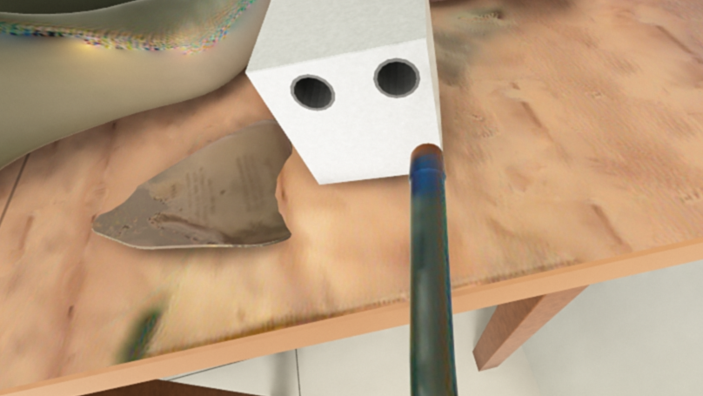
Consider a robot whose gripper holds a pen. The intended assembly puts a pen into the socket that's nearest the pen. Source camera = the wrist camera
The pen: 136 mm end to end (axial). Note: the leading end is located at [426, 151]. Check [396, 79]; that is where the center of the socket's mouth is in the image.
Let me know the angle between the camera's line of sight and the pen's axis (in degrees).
48.0
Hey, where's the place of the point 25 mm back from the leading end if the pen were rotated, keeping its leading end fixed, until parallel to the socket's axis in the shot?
[430, 241]
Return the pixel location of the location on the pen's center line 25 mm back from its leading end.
[429, 241]
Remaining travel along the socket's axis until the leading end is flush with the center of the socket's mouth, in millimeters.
31.4 mm
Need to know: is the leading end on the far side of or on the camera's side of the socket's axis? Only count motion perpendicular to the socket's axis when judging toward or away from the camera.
Camera's side
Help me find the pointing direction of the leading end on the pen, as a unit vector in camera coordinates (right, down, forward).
[0.02, -0.87, 0.49]
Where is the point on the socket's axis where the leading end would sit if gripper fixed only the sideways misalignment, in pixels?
[394, 160]
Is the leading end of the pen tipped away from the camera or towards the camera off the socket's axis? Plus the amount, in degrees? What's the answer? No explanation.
0.1 degrees towards
